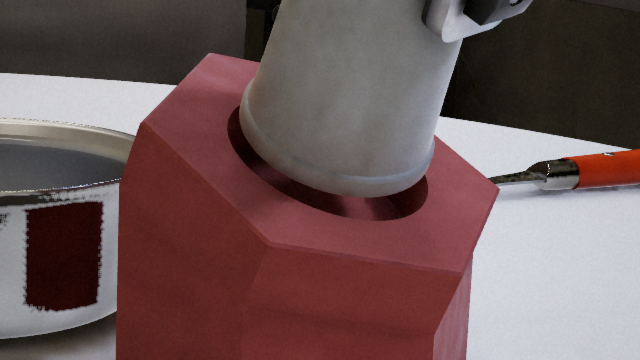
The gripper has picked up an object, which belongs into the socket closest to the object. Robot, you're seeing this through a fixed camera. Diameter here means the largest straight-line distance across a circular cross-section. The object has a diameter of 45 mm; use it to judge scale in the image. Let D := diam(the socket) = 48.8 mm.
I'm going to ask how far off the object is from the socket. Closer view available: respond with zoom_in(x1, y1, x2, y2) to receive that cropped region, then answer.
zoom_in(150, 0, 480, 330)
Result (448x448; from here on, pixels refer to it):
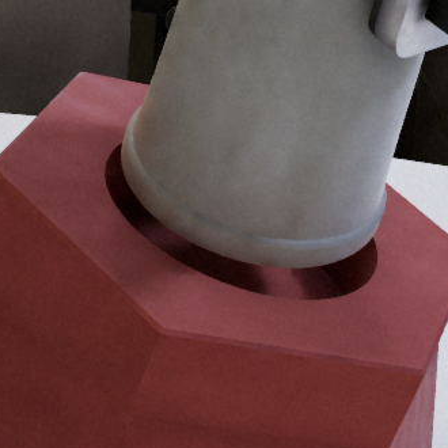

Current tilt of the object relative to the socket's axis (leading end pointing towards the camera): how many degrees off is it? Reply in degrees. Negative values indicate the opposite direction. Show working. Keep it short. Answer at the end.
Leading end at [249, 186]
30 mm back along its center line: [298, 38]
If it were straight, that would be at [312, 34]
The difference has a component of 8.0 px towards the camera
At about 2.5 px/mm, that's 8.0 / 2.5 = 3.2 mm
Its back end leans asin(3.2 / 30) = 6° that way, so its leading end points away from the camera
Final answer: -6

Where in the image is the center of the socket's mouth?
[242, 211]

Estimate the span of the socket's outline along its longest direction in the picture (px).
289 px

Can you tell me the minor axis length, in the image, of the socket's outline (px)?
137 px

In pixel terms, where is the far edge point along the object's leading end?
[276, 120]

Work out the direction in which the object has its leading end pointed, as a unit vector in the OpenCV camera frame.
[-0.25, 0.78, 0.58]

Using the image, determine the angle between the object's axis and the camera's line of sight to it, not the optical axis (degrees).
56°

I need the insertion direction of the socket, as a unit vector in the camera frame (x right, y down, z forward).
[-0.33, 0.81, 0.49]

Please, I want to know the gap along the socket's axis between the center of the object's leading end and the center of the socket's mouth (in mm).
4.3 mm

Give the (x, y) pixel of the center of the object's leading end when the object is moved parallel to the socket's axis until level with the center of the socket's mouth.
[241, 207]

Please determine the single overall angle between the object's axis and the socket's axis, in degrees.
7°
